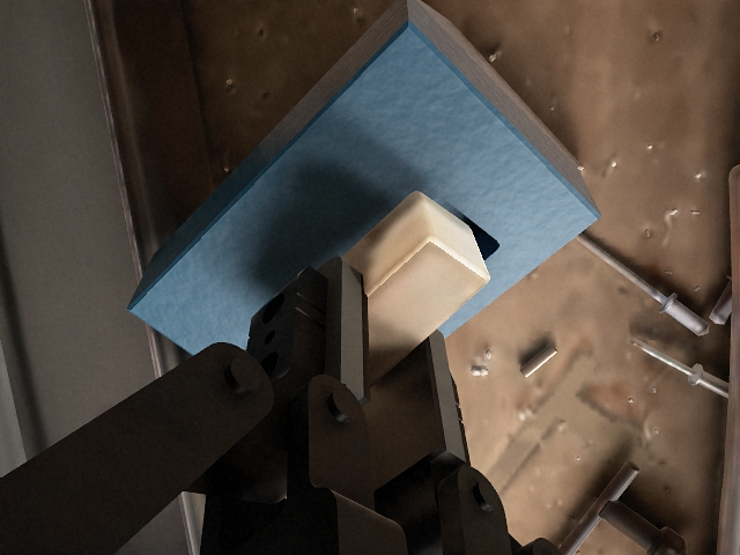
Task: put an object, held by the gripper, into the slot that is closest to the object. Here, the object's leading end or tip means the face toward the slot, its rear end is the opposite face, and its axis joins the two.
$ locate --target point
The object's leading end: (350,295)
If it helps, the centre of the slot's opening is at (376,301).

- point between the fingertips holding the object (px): (357,341)
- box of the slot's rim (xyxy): [260, 190, 503, 394]
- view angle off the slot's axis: 34 degrees
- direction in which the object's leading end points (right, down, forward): [-0.09, -0.55, 0.83]
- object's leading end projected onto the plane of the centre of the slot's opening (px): (352,265)

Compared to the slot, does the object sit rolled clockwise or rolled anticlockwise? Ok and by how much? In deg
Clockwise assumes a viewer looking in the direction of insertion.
0 degrees

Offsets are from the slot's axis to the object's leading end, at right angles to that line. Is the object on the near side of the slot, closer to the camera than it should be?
Yes

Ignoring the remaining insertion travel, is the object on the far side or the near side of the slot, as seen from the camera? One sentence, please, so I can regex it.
It is on the near side.

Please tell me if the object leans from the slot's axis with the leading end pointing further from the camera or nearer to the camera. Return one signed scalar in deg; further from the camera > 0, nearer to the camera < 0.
-1

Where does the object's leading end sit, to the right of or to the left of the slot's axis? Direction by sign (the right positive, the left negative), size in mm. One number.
-6.1

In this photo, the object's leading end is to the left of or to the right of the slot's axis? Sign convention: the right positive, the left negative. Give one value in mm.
-6.1

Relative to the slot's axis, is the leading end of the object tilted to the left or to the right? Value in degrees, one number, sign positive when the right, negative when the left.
-6

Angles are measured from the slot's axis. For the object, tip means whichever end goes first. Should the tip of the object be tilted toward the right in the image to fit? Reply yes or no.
yes
